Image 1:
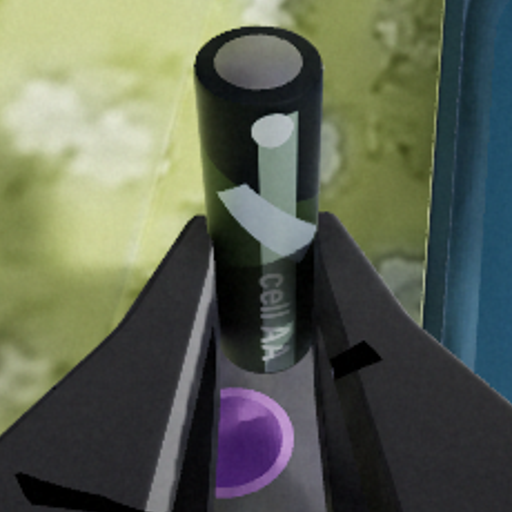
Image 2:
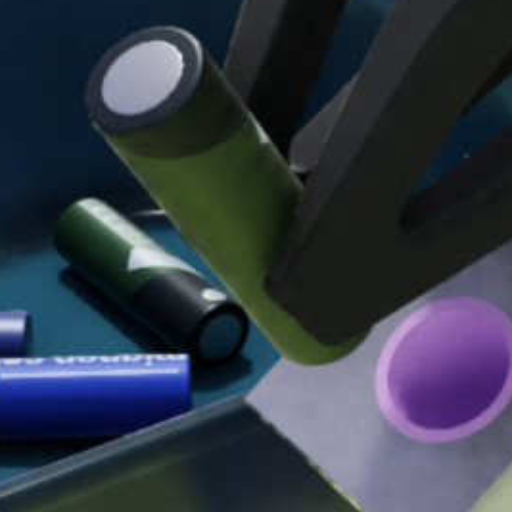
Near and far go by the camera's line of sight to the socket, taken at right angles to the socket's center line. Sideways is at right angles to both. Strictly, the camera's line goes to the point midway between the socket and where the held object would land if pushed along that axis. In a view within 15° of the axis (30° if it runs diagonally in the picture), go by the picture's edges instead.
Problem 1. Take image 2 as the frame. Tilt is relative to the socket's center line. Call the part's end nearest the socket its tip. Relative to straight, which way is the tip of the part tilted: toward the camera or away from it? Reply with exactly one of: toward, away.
toward
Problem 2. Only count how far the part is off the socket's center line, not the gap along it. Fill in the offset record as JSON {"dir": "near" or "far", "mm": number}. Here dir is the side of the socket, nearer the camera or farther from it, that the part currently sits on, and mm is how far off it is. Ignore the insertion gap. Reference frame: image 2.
{"dir": "far", "mm": 5}
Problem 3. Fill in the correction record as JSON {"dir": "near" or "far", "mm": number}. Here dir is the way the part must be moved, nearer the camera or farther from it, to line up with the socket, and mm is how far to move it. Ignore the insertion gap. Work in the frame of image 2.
{"dir": "near", "mm": 5}
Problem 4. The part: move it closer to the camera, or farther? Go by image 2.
Closer
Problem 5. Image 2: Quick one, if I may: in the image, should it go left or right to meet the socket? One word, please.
right
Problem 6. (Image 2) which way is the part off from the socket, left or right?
left
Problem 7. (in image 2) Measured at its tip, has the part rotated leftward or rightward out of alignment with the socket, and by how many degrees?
Leftward, 3°
